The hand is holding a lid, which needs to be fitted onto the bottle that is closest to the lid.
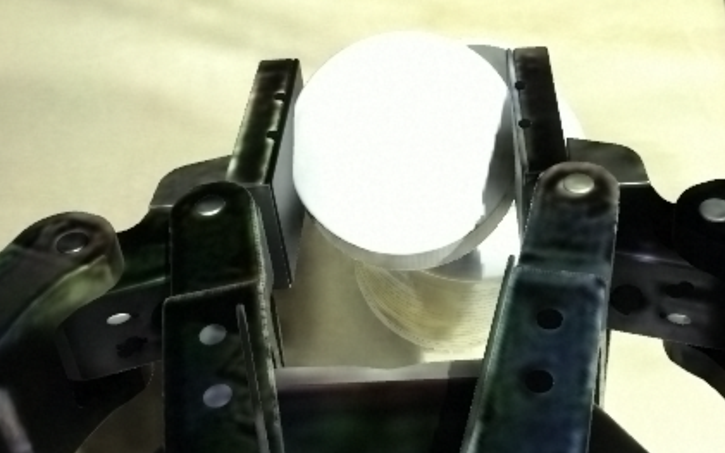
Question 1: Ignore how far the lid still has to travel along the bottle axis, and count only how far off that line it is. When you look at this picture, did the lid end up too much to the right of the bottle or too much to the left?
left

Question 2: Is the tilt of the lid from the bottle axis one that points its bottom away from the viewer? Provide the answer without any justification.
Yes

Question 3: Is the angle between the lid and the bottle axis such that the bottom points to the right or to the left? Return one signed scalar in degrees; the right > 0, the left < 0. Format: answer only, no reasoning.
5

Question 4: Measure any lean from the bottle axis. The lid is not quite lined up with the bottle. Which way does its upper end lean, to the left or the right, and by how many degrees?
To the left, 5°

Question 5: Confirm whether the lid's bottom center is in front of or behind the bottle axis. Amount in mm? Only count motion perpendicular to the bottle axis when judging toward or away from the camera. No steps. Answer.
In front, 23.7 mm

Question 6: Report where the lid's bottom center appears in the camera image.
(408, 158)

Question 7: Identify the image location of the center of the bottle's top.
(481, 107)

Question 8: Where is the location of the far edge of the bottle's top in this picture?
(489, 36)

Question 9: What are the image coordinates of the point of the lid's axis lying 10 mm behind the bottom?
(403, 139)

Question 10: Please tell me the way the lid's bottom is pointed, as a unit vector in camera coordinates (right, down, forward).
[0.05, 0.37, 0.93]

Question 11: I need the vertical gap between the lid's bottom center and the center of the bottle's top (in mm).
22.2 mm

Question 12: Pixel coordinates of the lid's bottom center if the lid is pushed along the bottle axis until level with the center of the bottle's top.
(405, 205)

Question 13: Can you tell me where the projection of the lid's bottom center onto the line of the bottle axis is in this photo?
(491, 53)
